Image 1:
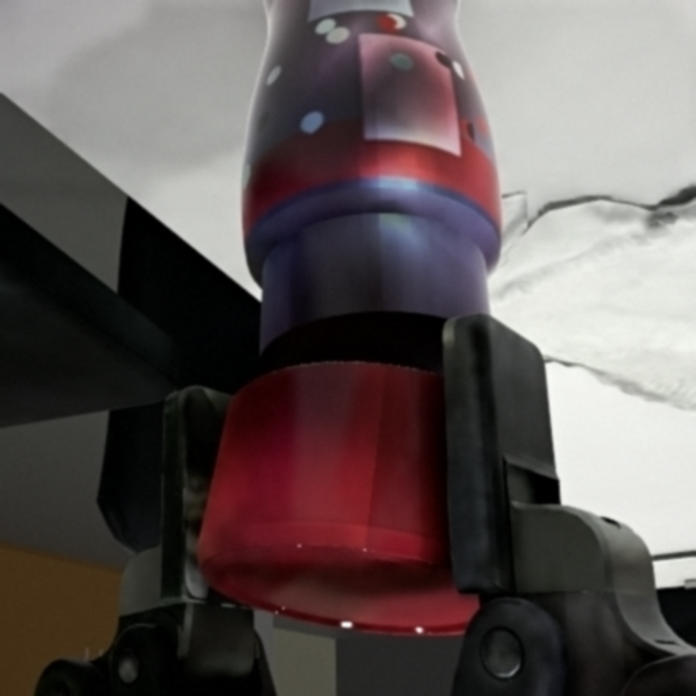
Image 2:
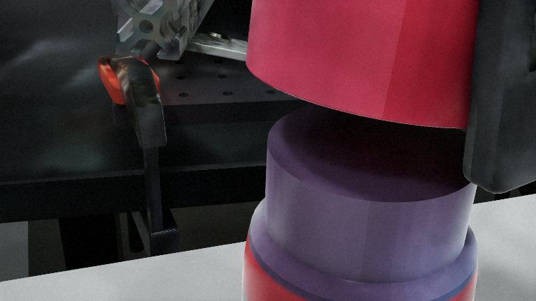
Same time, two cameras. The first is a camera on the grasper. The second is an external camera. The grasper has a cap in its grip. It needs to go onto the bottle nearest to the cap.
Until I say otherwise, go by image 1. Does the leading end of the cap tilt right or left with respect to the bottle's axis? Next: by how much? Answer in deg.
right, 9°
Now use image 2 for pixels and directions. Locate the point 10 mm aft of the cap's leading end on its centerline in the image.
(391, 29)
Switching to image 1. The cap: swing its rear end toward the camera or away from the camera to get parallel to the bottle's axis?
away
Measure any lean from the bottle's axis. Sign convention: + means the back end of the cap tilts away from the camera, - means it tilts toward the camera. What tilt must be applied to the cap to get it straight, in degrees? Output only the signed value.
+5
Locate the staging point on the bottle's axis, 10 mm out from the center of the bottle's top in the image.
(380, 420)
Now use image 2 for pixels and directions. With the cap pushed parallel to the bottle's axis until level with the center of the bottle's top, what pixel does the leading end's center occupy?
(372, 140)
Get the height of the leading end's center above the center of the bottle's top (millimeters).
13 mm
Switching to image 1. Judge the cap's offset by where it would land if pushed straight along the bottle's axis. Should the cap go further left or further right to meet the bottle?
right
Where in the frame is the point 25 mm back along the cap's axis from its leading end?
(355, 583)
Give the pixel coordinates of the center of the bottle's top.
(377, 367)
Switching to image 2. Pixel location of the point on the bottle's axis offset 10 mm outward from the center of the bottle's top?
(378, 97)
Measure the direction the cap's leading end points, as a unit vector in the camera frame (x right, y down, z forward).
[-0.13, 0.92, 0.36]
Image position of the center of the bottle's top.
(372, 143)
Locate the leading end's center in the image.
(380, 81)
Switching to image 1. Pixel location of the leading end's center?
(374, 436)
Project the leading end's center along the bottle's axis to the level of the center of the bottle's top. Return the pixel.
(371, 367)
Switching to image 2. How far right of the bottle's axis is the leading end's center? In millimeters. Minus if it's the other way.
0
